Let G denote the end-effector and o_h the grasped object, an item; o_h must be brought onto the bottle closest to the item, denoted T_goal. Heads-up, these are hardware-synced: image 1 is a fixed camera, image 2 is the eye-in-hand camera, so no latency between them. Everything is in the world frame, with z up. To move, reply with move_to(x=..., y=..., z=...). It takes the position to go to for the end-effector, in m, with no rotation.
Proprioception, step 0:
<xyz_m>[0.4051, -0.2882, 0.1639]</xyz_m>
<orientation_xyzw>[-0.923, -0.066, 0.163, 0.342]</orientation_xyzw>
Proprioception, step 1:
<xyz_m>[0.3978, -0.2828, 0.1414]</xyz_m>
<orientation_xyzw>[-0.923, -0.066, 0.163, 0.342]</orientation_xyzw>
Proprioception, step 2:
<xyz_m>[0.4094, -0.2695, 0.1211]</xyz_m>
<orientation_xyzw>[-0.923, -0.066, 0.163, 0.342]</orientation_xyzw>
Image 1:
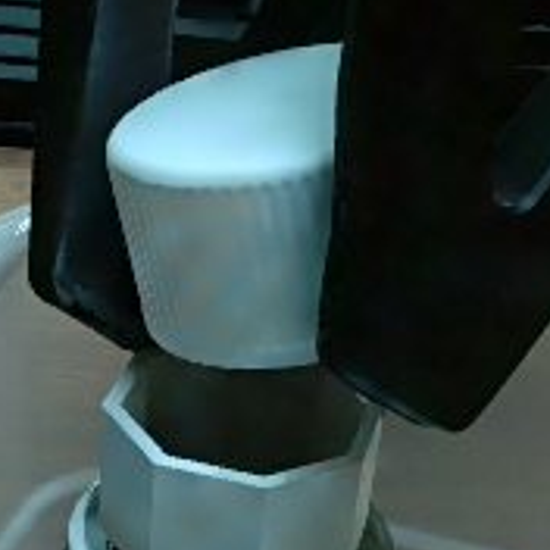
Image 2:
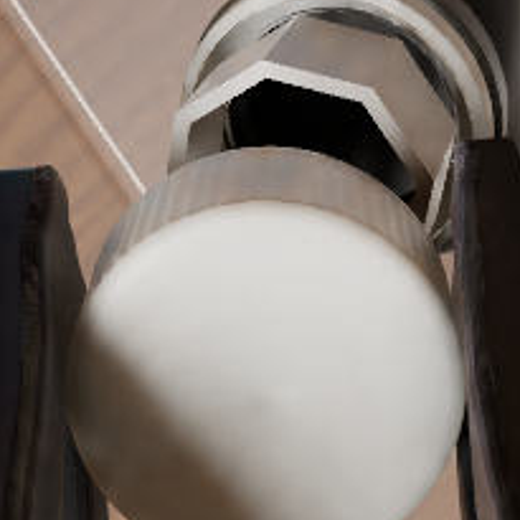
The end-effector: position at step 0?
[0.4051, -0.2882, 0.1639]

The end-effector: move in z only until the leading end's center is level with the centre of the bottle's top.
move_to(x=0.4094, y=-0.2695, z=0.1118)

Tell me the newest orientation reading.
[-0.923, -0.066, 0.163, 0.342]
